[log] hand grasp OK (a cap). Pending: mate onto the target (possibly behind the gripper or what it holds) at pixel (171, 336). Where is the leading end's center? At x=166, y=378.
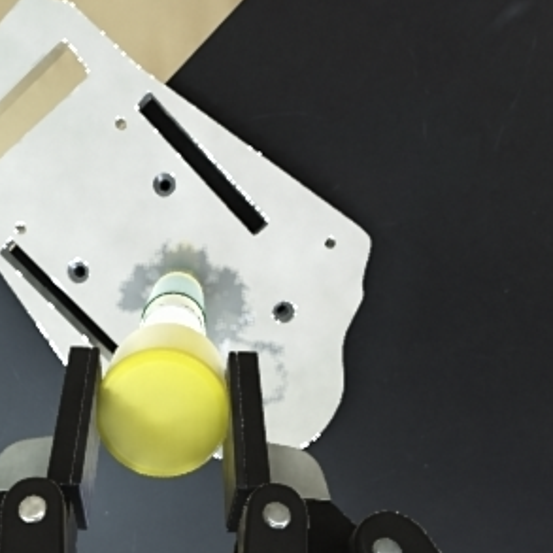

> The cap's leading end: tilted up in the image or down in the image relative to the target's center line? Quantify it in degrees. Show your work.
Leading end at x=166, y=378
20 mm back along its center line: x=163, y=402
If it were straight, that would be at x=163, y=401
The difference has a component of 0.6 px down in the image
At about 4.0 px/mm, that's 0.6 / 4.0 = 0.2 mm
Its rear end leans asin(0.2 / 20) = 1° that way, so its leading end points up in the image
Final answer: 1° up

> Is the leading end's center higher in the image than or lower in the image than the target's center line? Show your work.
Leading end at x=166, y=378, target at x=171, y=336
Gap along the axis ≈ 76.1 mm
Pushed straight on, it lands at x=174, y=324
Its miss has a component of 11.9 px up in the image
Scale that way ≈ 2.44 px/mm
Offset = 11.9 / 2.44 = 4.9 mm
Final answer: higher

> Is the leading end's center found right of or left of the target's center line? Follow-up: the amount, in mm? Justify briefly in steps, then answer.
Leading end at x=166, y=378, target at x=171, y=336
Gap along the axis ≈ 76.1 mm
Pushed straight on, it lands at x=174, y=324
Its miss has a component of 2.3 px right
Scale that way ≈ 2.49 px/mm
Offset = 2.3 / 2.49 = 0.9 mm
Final answer: 0.9 mm right
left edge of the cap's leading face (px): x=109, y=377
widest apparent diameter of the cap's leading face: 115 px
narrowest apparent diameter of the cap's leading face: 109 px
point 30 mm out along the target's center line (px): x=169, y=354
